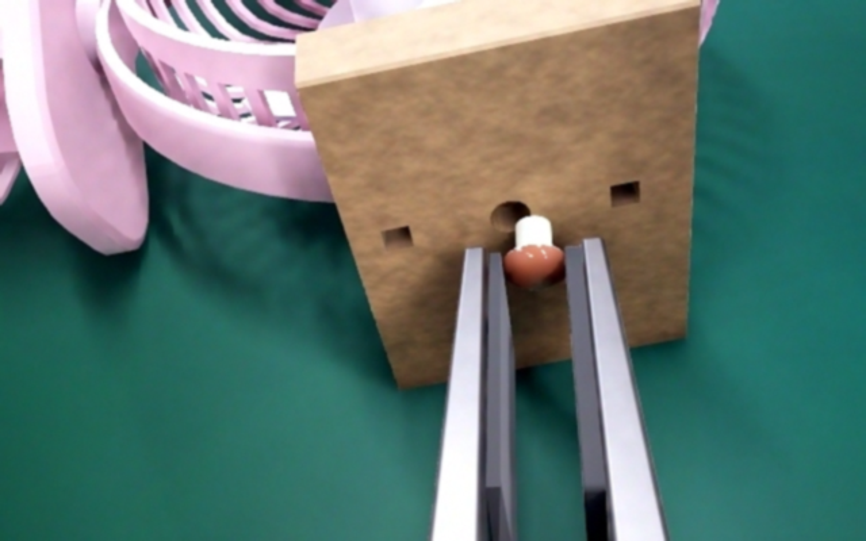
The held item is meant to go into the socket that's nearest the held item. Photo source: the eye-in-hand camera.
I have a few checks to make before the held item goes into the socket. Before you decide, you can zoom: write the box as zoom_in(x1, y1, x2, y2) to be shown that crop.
zoom_in(450, 170, 610, 330)
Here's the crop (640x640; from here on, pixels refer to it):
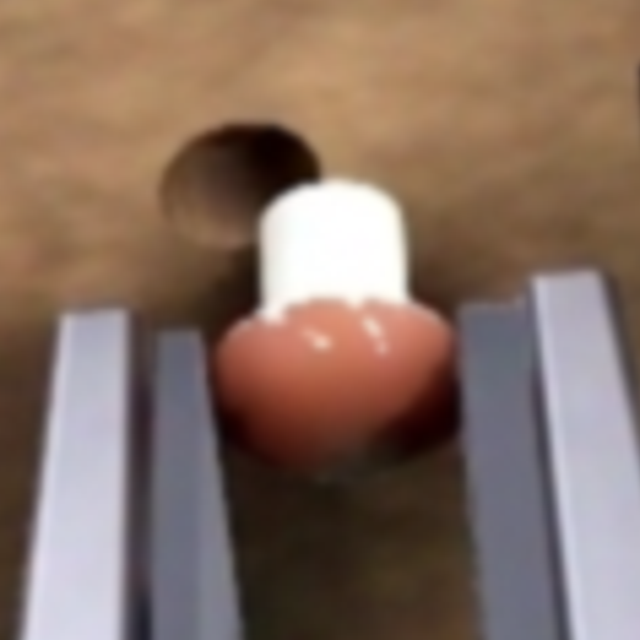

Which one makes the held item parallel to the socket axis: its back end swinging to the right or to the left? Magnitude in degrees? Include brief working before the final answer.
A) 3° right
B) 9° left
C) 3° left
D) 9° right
Leading end at x=331, y=227
10 mm back along its center line: x=340, y=397
If it were straight, that would be at x=369, y=374
The difference has a component of 33.5 px to the left
At about 22.08 px/mm, that's 33.5 / 22.08 = 1.5 mm
Its back end leans asin(1.5 / 10) = 9° that way, so its leading end points to the right
So: D

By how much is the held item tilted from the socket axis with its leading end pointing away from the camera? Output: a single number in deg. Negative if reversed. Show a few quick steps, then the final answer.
If it were straight, the held item would be seen about 43° from end-on
It's seen about 51° from end-on
Its back end leans 51 - 43 = 8° further from the camera, so its leading end points nearer to the camera
So: -8

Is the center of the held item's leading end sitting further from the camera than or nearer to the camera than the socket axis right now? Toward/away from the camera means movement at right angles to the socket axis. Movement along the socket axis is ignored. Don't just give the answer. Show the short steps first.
Leading end at x=331, y=227, socket at x=239, y=186
Gap along the axis ≈ 0.9 mm
Pushed straight in, it lands at x=328, y=215
Its miss has a component of 50.2 px further from the camera
Scale that way ≈ 15.5 px/mm
Offset = 50.2 / 15.5 = 3.2 mm
So: further

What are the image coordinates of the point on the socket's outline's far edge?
x=255, y=244

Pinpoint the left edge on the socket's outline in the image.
x=159, y=206

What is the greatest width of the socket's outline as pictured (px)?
166

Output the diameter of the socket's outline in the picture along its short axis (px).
121

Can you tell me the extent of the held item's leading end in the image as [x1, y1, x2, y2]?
[260, 182, 402, 271]

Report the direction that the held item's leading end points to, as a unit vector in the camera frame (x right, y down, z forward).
[0.03, -0.80, 0.59]
